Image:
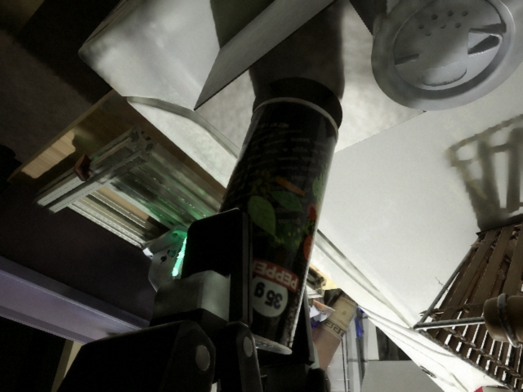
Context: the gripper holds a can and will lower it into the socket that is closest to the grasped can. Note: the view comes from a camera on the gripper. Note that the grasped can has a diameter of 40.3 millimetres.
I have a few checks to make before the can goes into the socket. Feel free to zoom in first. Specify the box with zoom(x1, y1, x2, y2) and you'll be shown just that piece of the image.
zoom(140, 10, 450, 320)
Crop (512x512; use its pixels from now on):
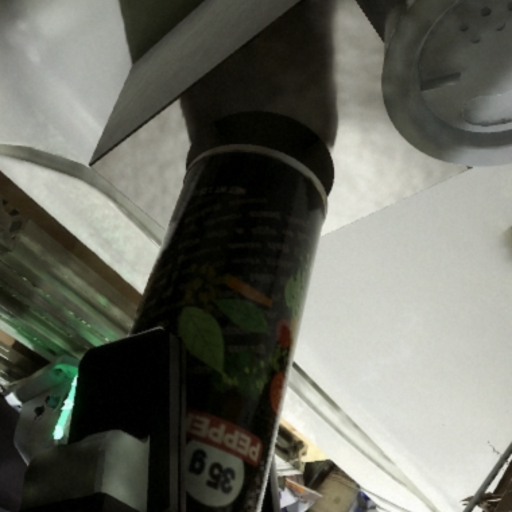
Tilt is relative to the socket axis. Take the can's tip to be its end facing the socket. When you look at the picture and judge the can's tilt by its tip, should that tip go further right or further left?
The tip should go further left.
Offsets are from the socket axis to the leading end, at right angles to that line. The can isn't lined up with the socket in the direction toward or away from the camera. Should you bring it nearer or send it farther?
Farther
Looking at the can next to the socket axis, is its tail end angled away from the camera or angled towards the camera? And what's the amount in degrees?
away, 9.0 degrees
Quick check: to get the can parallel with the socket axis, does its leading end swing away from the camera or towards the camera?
away
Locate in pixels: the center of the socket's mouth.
x=258, y=175
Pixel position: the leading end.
x=254, y=197
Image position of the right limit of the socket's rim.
x=332, y=187
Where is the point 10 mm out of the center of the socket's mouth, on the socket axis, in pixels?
x=254, y=198
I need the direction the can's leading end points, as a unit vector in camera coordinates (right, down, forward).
[0.27, -0.85, 0.45]
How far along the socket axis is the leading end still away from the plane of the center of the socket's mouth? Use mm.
12.0 mm
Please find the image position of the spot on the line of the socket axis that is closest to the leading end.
x=253, y=203
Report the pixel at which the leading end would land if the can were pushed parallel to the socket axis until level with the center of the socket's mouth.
x=259, y=168
